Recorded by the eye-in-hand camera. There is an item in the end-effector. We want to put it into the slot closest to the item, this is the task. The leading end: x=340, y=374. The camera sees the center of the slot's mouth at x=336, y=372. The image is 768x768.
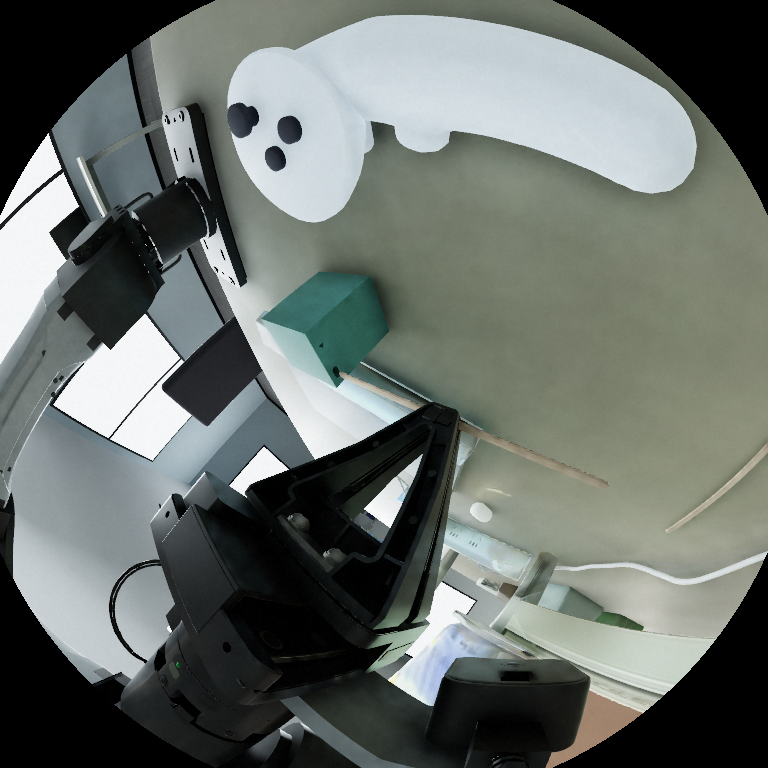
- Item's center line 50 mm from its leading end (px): x=407, y=403
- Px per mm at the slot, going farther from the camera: 1.2
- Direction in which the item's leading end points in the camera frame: [-0.71, -0.28, 0.65]
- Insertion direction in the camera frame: [-0.77, -0.32, 0.56]
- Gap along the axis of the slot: 3.1 mm
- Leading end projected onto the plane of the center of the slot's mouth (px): x=336, y=372
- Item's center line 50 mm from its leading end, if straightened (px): x=413, y=406

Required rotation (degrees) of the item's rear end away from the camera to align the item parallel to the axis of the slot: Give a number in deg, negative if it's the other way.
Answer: 7

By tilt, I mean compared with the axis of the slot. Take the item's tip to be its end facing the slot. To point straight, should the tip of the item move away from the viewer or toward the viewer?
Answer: toward

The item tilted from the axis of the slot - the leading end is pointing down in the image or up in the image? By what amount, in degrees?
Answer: 0°
